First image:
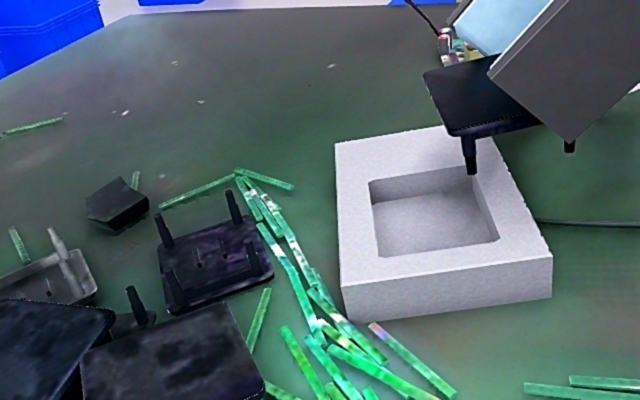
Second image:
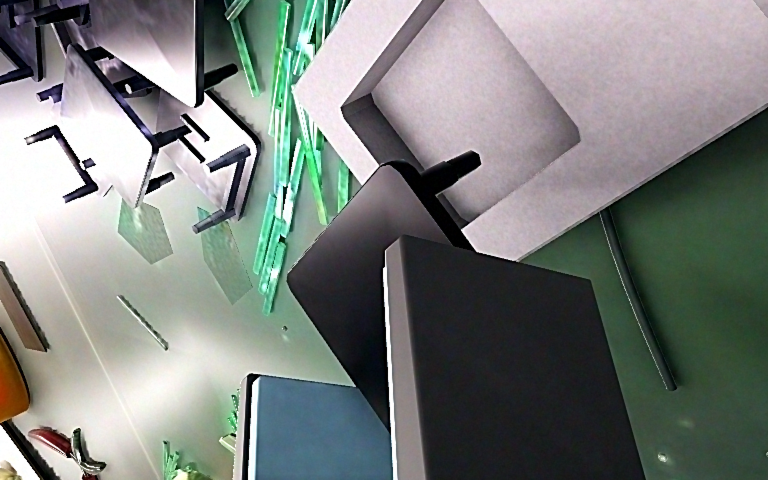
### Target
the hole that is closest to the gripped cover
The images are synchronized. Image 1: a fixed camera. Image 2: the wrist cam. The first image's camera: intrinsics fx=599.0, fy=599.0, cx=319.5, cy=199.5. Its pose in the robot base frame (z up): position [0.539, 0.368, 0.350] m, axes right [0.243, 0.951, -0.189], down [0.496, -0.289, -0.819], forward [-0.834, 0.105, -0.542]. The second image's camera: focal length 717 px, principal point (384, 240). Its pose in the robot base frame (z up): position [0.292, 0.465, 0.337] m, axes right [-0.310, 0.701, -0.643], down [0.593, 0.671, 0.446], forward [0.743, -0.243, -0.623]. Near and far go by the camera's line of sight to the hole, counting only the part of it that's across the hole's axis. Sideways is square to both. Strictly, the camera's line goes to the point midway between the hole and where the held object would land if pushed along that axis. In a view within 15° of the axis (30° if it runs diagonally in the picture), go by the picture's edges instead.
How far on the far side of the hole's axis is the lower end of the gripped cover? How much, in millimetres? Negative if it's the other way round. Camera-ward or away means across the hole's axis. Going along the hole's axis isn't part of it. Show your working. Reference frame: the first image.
The first image: leading end at (502, 133), hole at (428, 207)
The second image: leading end at (465, 278), hole at (444, 122)
Let g be the gap along the axis, d the offset away from the first image's camera, and s the offset to the right in the first image
s ≈ 25.4 mm
In the first image it looks 20.8 mm out along the axis: 0.82 g + 0.58 d - 0.04 s = 20.8
In the second image it looks 10.1 mm out along the axis: 0.67 g - 0.74 d - 0.02 s = 10.1
Solving: g = 22.4 mm, d = 5.9 mm
=> 5.9
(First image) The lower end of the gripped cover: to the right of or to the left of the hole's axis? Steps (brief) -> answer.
Leading end at (502, 133), hole at (428, 207)
Gap along the axis ≈ 22.6 mm
Pushed straight in, it lands at (504, 192)
Its miss has a component of 77.3 px to the right
Scale that way ≈ 3.04 px/mm
Offset = 77.3 / 3.04 = 25.4 mm
=> right
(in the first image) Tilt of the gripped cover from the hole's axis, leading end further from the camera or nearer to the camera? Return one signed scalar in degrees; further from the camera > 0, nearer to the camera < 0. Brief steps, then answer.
Leading end at (502, 133)
10 mm back along its center line: (500, 105)
If it were straight, that would be at (502, 105)
The difference has a component of 0.2 px nearer to the camera
At about 1.46 px/mm, that's 0.2 / 1.46 = 0.1 mm
Its rear end leans asin(0.1 / 10) = 1° that way, so its leading end points further from the camera
=> 1
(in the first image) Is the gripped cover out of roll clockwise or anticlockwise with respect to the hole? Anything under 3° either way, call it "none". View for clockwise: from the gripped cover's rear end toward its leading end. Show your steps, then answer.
Across its leading end, its midline runs from (453, 145) to (553, 121)
Matched to the hole, that would run from (453, 144) to (553, 122)
So it's rolled about 2° anticlockwise
=> none
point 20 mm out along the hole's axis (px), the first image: (422, 157)
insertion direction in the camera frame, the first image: [0.19, 0.82, 0.54]
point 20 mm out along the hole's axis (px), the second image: (379, 160)
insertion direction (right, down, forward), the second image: [0.64, -0.45, 0.62]
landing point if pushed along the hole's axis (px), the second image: (531, 223)
